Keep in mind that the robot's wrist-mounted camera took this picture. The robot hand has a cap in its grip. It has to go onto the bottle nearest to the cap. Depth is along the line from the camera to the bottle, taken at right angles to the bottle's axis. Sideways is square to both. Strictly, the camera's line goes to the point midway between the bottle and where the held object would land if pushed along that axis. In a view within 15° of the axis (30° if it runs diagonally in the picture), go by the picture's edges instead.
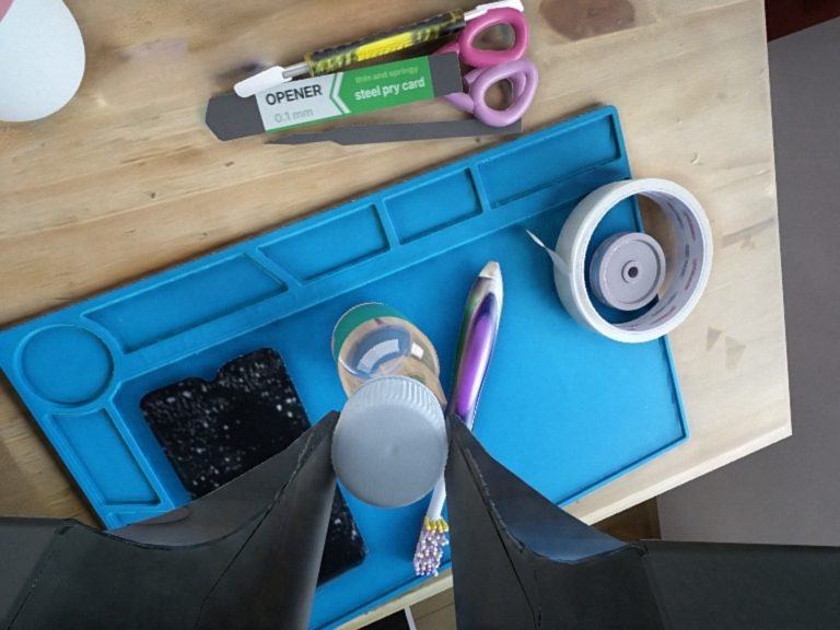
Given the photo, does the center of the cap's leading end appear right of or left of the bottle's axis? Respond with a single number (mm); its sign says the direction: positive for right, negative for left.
-9.2
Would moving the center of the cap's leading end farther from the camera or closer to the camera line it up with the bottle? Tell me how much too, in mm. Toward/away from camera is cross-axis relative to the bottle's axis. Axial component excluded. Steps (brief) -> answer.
Leading end at (392, 424), bottle at (412, 405)
Gap along the axis ≈ 27.1 mm
Pushed straight on, it lands at (377, 393)
Its miss has a component of 27.6 px closer to the camera
Scale that way ≈ 2.5 px/mm
Offset = 27.6 / 2.5 = 11.0 mm
Final answer: Farther, 11.0 mm
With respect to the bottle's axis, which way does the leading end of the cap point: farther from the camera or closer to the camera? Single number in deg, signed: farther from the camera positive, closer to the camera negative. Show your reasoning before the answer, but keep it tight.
Leading end at (392, 424)
20 mm back along its center line: (389, 449)
If it were straight, that would be at (407, 455)
The difference has a component of 12.5 px closer to the camera
At about 3.29 px/mm, that's 12.5 / 3.29 = 3.8 mm
Its tail end leans asin(3.8 / 20) = 11° that way, so its leading end points farther from the camera
Final answer: 11
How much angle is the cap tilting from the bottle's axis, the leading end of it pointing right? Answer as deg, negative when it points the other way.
10
